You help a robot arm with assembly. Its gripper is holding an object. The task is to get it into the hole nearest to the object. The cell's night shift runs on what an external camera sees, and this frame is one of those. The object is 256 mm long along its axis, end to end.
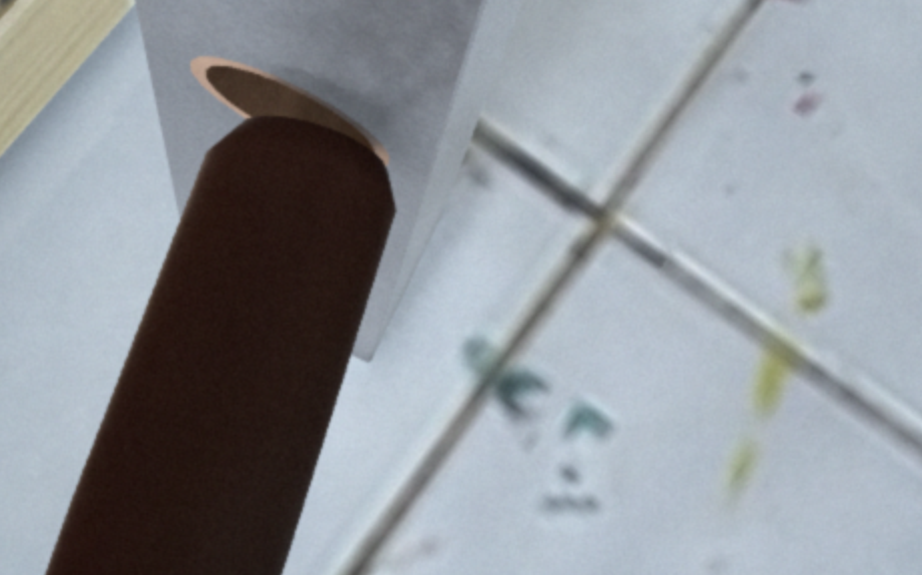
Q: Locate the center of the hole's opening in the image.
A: [289, 113]
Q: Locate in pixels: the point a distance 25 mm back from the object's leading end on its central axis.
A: [252, 326]
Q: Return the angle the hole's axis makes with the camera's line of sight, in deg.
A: 72
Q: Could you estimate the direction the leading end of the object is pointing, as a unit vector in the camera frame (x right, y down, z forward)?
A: [0.22, -0.86, 0.46]
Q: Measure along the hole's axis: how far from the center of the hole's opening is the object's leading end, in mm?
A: 7 mm
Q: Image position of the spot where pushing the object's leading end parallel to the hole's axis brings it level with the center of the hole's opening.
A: [338, 104]
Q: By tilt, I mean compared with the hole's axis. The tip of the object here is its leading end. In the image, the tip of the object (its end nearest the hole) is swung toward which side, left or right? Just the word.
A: left
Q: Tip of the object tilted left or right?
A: Left
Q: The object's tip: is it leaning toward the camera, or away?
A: away
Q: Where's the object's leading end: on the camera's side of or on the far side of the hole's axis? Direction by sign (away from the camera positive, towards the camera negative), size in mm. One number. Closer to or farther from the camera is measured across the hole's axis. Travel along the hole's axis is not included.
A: -13
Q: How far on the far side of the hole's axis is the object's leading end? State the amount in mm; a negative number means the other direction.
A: -13
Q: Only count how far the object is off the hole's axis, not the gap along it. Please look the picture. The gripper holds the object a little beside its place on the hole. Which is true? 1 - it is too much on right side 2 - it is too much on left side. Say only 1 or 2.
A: 1
